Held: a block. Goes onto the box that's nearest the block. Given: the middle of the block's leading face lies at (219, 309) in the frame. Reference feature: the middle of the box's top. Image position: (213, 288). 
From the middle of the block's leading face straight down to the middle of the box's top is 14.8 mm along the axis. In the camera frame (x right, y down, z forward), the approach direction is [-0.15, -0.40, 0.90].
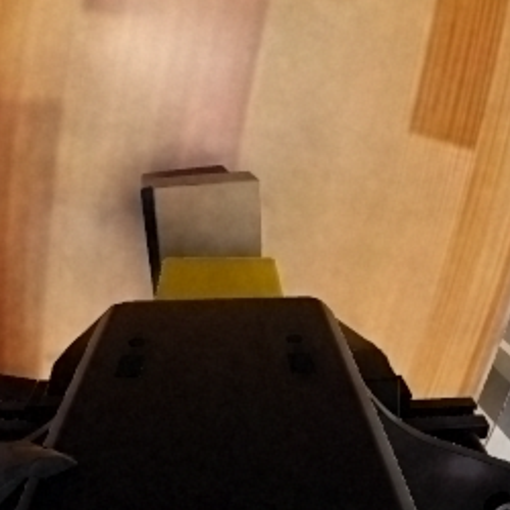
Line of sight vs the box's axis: 22°
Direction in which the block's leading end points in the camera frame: [-0.03, -0.50, 0.87]
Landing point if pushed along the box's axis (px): (212, 288)

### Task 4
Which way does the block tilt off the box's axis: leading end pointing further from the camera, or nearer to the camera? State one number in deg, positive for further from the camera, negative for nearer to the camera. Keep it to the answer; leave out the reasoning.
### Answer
-4

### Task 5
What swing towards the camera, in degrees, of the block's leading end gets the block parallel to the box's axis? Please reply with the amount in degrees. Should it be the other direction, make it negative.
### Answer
-4

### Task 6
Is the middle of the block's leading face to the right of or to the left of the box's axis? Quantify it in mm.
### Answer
0.2 mm left

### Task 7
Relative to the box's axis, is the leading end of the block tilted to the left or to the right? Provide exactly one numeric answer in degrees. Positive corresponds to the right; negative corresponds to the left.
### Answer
9

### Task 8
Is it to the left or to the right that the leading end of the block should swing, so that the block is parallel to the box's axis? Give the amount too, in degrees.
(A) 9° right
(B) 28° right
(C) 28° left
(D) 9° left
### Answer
D

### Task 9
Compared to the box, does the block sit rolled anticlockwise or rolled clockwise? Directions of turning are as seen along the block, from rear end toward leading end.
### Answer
Clockwise

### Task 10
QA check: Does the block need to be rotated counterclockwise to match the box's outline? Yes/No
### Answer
Yes
